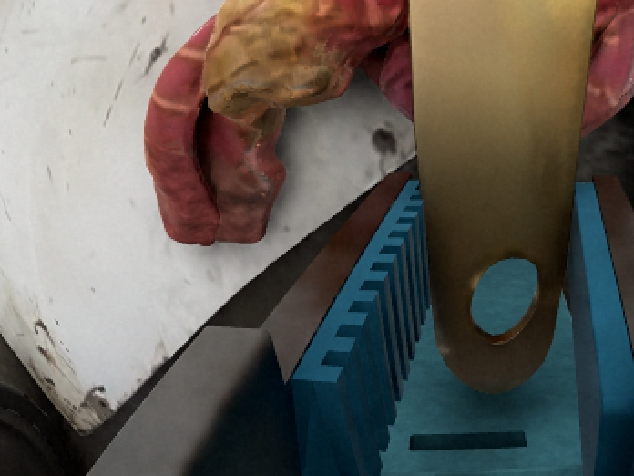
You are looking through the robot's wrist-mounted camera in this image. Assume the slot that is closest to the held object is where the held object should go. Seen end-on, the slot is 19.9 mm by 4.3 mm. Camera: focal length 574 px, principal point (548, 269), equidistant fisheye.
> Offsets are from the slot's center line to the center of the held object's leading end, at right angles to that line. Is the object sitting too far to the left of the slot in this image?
No
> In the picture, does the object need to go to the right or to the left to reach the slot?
It needs to go to the left.
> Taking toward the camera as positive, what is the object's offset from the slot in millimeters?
-2.4 mm
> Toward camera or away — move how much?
2.4 mm toward the camera.
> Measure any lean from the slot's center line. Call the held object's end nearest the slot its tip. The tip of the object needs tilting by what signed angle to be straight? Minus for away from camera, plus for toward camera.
+2°
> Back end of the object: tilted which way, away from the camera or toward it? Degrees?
Toward the camera, 2°
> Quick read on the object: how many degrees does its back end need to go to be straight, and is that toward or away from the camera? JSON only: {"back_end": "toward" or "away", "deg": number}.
{"back_end": "away", "deg": 2}
